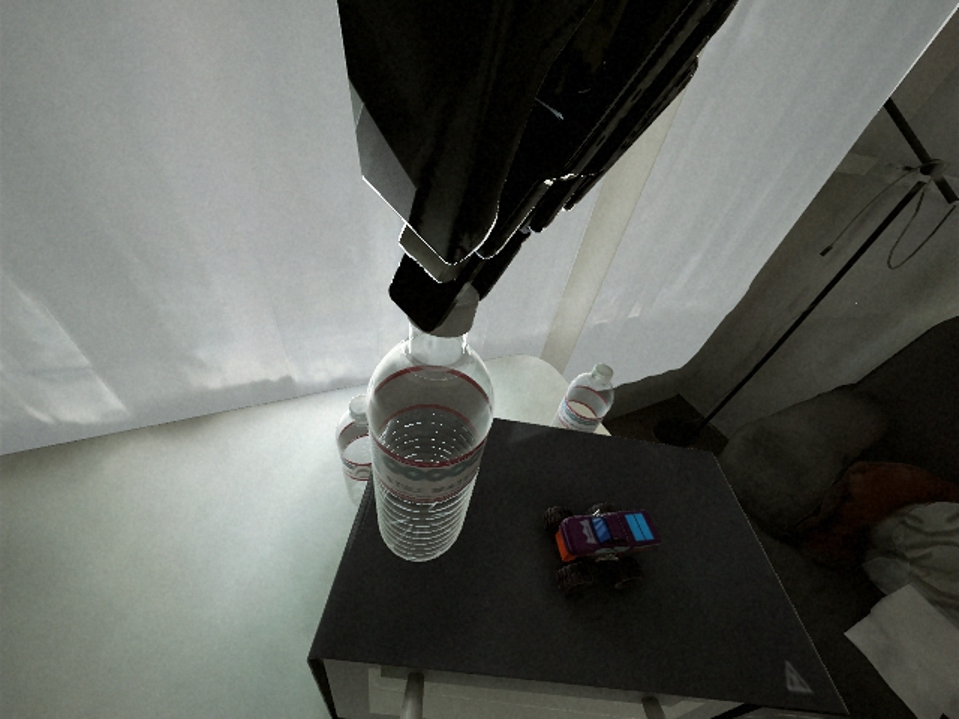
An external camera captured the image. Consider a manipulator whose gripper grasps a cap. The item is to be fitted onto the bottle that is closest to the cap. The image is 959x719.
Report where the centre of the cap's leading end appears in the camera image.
(440, 316)

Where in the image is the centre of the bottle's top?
(437, 346)

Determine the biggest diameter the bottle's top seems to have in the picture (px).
66

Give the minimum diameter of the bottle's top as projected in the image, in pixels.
43

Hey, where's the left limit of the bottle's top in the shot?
(403, 342)

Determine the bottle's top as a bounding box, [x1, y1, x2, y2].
[403, 326, 469, 369]

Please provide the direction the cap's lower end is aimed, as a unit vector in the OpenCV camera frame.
[-0.26, 0.72, 0.64]

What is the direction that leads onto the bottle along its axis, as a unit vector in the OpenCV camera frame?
[-0.16, 0.73, 0.66]

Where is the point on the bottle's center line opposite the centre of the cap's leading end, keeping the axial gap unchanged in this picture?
(440, 317)

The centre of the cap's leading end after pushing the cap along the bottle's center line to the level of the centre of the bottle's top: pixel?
(437, 345)

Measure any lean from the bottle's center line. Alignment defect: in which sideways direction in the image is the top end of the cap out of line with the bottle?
Right

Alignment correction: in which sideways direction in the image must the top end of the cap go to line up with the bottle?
Left

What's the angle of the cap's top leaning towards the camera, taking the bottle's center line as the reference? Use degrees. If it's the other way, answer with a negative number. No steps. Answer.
-1
